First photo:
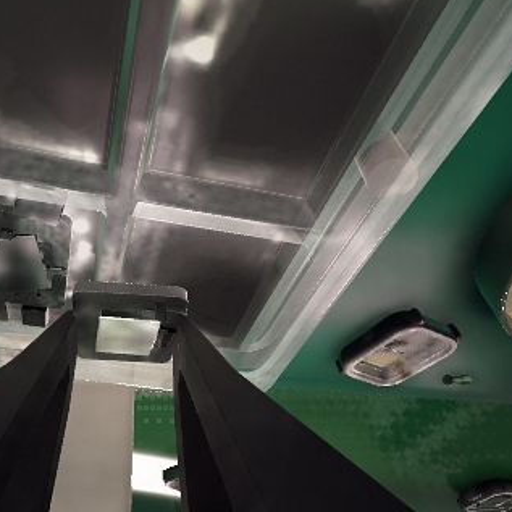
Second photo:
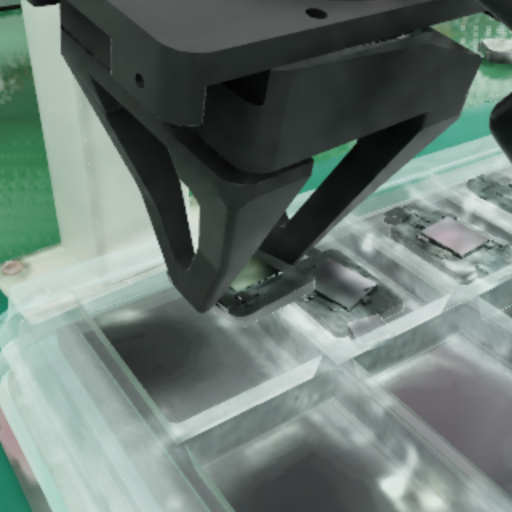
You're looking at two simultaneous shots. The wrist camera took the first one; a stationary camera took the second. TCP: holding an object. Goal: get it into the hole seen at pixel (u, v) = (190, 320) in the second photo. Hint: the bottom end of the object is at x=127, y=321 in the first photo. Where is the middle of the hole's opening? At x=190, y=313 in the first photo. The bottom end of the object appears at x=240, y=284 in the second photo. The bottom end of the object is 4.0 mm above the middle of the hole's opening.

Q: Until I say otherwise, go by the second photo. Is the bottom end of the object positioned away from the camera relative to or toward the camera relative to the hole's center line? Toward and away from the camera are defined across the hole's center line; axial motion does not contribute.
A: away

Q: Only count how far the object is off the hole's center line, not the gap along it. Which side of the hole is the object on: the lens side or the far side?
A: the far side

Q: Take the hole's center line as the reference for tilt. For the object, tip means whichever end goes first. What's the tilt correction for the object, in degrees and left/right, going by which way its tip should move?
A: 5° left

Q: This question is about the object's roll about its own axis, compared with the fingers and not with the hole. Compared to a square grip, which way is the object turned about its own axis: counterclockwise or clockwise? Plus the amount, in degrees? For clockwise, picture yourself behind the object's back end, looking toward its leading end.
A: clockwise, 1°

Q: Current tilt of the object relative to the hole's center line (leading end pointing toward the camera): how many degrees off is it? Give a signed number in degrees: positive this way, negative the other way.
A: 5

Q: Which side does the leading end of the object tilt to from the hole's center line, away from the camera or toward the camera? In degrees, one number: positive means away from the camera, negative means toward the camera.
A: -5

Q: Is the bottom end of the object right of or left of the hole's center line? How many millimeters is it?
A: right, 14.6 mm

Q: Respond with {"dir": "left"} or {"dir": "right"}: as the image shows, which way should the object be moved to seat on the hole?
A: {"dir": "left"}

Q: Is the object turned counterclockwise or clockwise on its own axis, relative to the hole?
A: counterclockwise

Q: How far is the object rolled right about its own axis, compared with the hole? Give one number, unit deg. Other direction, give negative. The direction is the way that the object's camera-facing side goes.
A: 6
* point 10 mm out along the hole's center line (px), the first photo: x=193, y=343
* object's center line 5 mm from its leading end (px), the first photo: x=126, y=337
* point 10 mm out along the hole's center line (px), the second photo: x=189, y=292
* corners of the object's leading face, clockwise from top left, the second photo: x=164, y=280, x=239, y=246, x=319, y=288, x=240, y=330
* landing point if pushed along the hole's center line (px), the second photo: x=240, y=294
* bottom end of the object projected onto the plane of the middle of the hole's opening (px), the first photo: x=128, y=310
